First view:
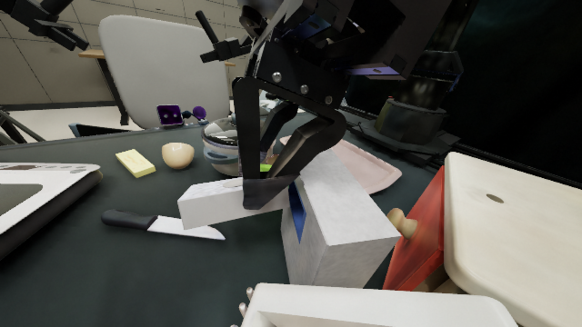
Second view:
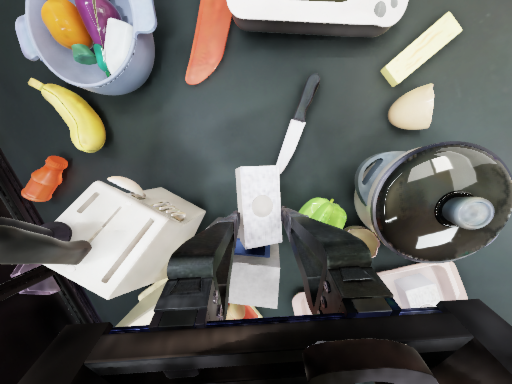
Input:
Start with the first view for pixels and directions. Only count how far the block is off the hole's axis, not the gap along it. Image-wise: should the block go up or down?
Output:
Down
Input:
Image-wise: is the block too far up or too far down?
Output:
Too far up
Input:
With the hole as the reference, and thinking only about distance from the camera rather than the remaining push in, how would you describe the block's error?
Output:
Further from the camera than the target
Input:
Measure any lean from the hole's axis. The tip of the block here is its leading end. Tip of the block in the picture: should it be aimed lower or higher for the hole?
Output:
lower
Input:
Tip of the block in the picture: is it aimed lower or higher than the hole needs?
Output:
higher
